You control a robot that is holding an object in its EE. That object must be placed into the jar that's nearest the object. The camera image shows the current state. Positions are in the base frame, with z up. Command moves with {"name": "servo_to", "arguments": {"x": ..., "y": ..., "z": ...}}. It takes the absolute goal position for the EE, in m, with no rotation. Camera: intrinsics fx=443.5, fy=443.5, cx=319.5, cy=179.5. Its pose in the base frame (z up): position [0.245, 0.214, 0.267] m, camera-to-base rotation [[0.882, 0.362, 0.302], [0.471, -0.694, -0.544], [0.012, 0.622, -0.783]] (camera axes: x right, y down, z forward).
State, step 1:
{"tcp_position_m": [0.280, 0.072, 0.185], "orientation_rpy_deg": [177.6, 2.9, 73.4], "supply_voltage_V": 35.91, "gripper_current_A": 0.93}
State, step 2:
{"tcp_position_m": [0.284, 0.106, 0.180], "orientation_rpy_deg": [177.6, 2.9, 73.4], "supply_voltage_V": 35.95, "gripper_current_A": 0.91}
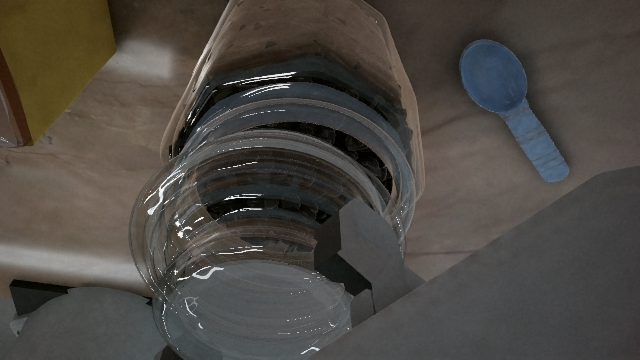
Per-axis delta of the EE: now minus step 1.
[0.004, 0.034, -0.005]
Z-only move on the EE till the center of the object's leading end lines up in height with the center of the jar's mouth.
{"name": "servo_to", "arguments": {"x": 0.284, "y": 0.106, "z": 0.173}}
